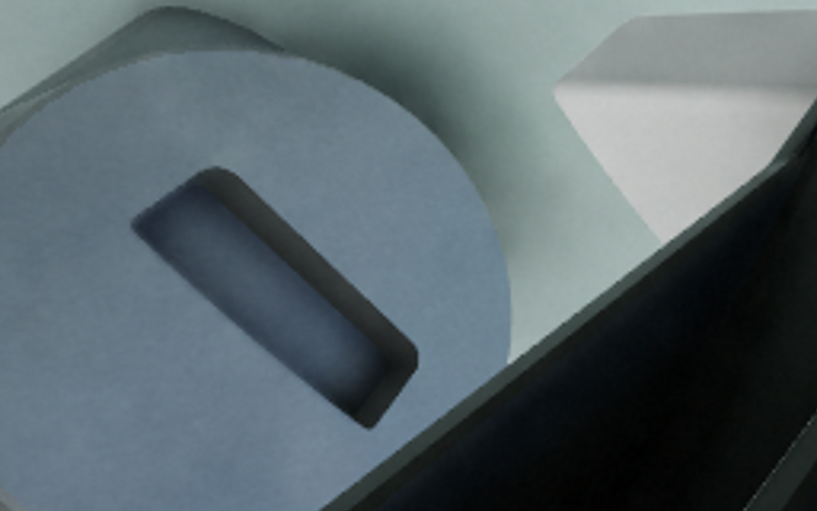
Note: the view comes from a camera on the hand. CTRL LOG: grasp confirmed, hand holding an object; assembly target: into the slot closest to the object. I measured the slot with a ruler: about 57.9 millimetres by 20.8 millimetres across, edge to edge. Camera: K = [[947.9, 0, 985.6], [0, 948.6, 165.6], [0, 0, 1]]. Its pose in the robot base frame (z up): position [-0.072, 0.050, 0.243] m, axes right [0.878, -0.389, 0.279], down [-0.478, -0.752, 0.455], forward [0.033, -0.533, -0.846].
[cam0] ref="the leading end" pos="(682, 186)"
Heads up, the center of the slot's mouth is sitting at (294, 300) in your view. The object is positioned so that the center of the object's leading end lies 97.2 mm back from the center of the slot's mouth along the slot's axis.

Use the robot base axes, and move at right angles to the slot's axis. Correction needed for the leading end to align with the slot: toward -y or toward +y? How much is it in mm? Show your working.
Move toward the bottom of the picture ≈ 0.9 mm, along [-0.22, -0.86, 0.46]
Move further from the camera ≈ 4.1 mm, along [0.37, -0.51, -0.78]
y: 0.9 × -0.86 + 4.1 × -0.51 = -2.9 mm
Final answer: 2.9 mm -y

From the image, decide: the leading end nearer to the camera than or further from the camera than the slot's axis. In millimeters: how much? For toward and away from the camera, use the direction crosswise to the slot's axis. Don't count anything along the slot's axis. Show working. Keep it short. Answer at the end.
Leading end at (682, 186), slot at (294, 300)
Gap along the axis ≈ 97.2 mm
Pushed straight in, it lands at (271, 302)
Its miss has a component of 22.2 px nearer to the camera
Scale that way ≈ 5.42 px/mm
Offset = 22.2 / 5.42 = 4.1 mm
Final answer: 4.1 mm nearer

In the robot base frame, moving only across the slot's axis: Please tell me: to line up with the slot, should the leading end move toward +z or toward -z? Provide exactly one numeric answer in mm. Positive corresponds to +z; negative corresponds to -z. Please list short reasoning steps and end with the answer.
Move toward the bottom of the picture ≈ 0.9 mm, along [-0.22, -0.86, 0.46]
Move further from the camera ≈ 4.1 mm, along [0.37, -0.51, -0.78]
z: 0.9 × 0.46 + 4.1 × -0.78 = -2.8 mm
Final answer: -2.8

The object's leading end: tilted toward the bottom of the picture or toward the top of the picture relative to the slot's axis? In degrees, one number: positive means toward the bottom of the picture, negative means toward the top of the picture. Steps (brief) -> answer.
Leading end at (682, 186)
10 mm back along its center line: (727, 191)
If it were straight, that would be at (735, 171)
The difference has a component of 17.1 px toward the bottom of the picture
At about 6.61 px/mm, that's 17.1 / 6.61 = 2.6 mm
Its rear end leans asin(2.6 / 10) = 15° that way, so its leading end points toward the top of the picture
Final answer: -15

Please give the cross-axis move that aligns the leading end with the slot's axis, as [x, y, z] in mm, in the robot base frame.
[1.3, -2.9, -2.7]

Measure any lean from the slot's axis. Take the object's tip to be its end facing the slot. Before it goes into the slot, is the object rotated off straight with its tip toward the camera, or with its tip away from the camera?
It's rotated with its tip away from the camera.

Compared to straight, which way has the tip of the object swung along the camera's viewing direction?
Away from the camera

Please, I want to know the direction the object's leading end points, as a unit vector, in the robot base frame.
[-0.70, 0.10, -0.71]

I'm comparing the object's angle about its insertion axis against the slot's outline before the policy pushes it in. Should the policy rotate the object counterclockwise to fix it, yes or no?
No.

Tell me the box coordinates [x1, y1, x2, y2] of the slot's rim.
[121, 155, 428, 436]

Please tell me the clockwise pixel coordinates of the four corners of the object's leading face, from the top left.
(540, 102), (627, 18), (788, 250), (730, 332)

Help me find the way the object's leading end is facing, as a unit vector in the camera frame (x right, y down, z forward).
[-0.85, -0.06, 0.53]

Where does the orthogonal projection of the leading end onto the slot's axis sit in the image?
(699, 187)
